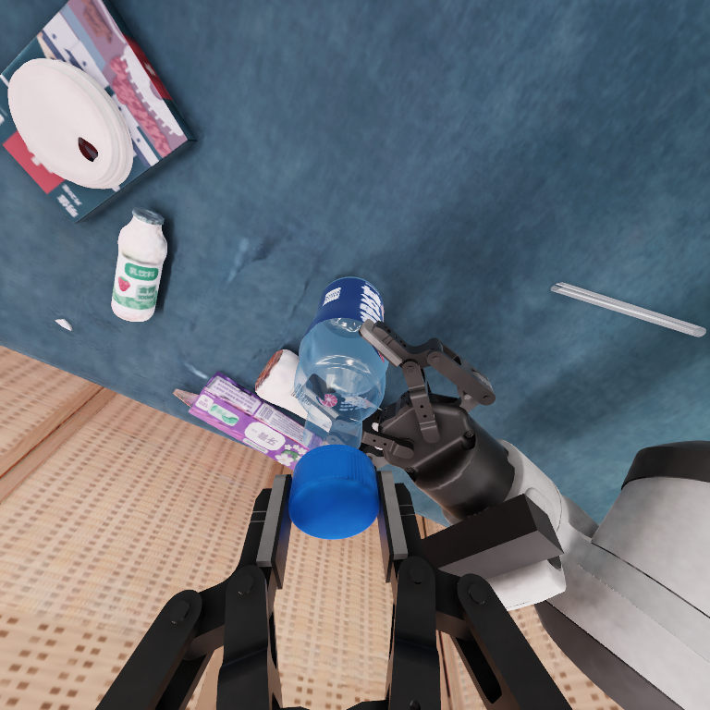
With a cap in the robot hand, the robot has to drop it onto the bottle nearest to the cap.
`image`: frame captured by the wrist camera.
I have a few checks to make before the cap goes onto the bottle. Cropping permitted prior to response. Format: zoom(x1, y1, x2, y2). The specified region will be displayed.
zoom(240, 340, 430, 530)
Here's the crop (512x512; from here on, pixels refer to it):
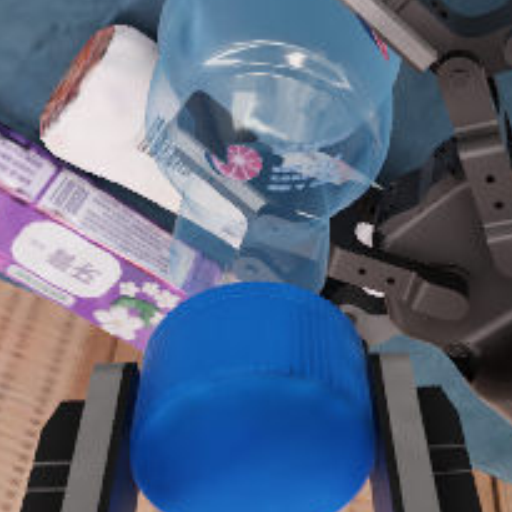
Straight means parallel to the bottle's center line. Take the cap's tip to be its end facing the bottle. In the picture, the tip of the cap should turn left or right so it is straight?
right
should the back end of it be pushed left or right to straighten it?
left
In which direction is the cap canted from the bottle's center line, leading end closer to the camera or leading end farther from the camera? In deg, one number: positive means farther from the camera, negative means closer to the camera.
9
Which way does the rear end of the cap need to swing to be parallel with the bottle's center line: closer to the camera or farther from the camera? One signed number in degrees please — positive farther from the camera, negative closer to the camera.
9
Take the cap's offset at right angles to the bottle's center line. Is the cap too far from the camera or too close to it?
Too close to the camera, by 3.3 mm.
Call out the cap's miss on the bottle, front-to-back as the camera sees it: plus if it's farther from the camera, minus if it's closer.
-3.3 mm
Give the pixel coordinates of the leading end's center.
[254, 365]
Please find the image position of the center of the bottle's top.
[247, 269]
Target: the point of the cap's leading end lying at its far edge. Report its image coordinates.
[245, 441]
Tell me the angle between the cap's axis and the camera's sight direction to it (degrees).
47°
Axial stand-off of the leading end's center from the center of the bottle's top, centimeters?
2.44 cm
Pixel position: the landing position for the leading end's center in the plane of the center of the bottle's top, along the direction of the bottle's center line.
[267, 261]
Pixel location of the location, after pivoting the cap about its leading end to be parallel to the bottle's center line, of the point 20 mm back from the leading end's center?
[242, 474]
